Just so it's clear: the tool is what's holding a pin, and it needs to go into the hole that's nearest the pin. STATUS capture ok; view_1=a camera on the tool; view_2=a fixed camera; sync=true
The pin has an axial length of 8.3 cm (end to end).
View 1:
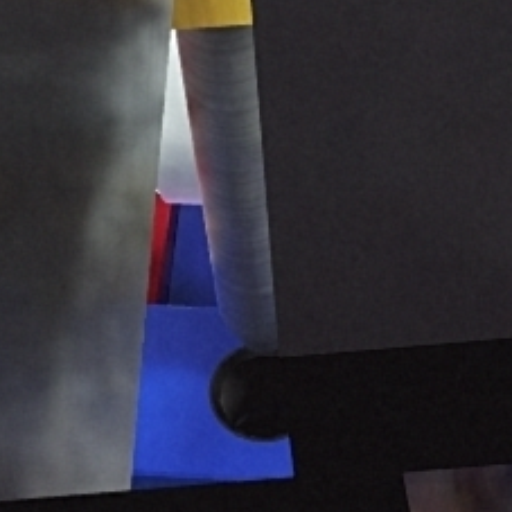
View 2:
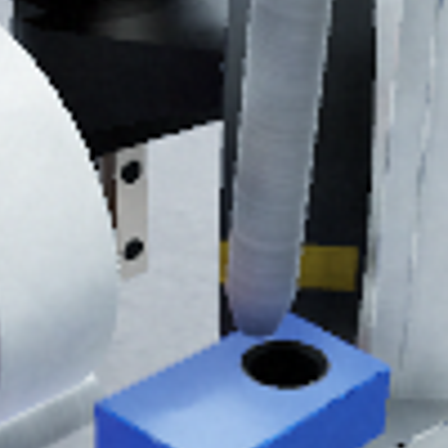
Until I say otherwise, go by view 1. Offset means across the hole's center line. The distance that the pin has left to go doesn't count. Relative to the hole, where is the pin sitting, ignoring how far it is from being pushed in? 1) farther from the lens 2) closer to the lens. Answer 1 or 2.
1

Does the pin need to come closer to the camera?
Yes.

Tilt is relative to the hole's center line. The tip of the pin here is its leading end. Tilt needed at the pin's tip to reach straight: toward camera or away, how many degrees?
Toward, 4°

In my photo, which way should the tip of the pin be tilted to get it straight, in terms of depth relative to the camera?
Toward the camera

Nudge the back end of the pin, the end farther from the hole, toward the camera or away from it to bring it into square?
Away from it
